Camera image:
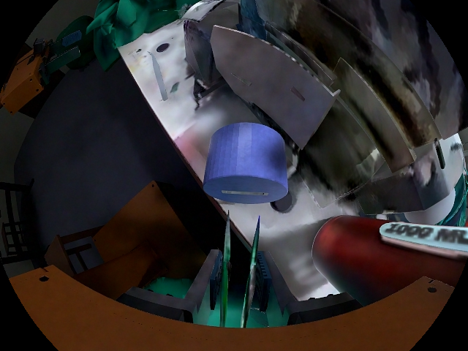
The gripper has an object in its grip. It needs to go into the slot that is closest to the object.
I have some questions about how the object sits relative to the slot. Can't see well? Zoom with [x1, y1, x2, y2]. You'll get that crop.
[150, 160, 340, 350]
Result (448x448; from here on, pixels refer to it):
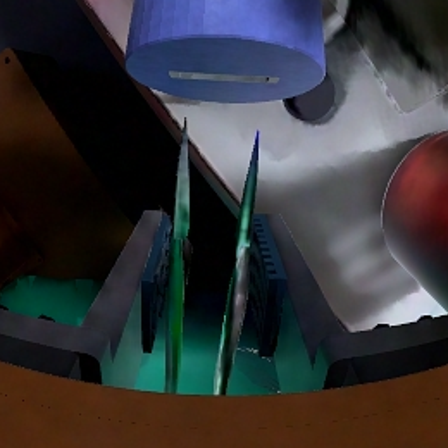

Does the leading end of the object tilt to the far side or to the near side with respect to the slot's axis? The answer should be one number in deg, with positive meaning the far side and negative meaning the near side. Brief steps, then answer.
If it were straight, the object would be seen about 78° from end-on
It's seen about 78° from end-on
Its back end leans 78 - 78 = 0°
Answer: 0

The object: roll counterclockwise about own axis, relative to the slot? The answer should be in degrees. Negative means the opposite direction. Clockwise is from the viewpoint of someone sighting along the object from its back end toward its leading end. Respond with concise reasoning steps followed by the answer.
Across its leading end, its midline runs from (185, 117) to (258, 125)
Matched to the slot, that would run from (185, 118) to (260, 124)
So it's rolled about 12° clockwise
Answer: -12

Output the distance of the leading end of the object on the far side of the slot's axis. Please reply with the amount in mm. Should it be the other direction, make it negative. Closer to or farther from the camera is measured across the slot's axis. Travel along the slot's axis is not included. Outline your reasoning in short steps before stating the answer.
Leading end at (222, 121), slot at (224, 77)
Gap along the axis ≈ 12.6 mm
Pushed straight in, it lands at (224, 85)
Its miss has a component of 7.3 px to the far side
Scale that way ≈ 0.94 px/mm
Offset = 7.3 / 0.94 = 7.8 mm
Answer: 7.8

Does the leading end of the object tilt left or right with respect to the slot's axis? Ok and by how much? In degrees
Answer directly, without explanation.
right, 1°

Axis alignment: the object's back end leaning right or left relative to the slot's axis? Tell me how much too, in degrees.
left, 1°

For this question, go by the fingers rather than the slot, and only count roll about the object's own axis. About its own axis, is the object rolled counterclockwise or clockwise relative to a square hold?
clockwise

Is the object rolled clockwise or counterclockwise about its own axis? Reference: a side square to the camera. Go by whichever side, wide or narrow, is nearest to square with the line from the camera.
clockwise
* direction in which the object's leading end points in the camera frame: [0.09, -0.91, 0.40]
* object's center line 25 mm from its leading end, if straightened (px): (217, 197)
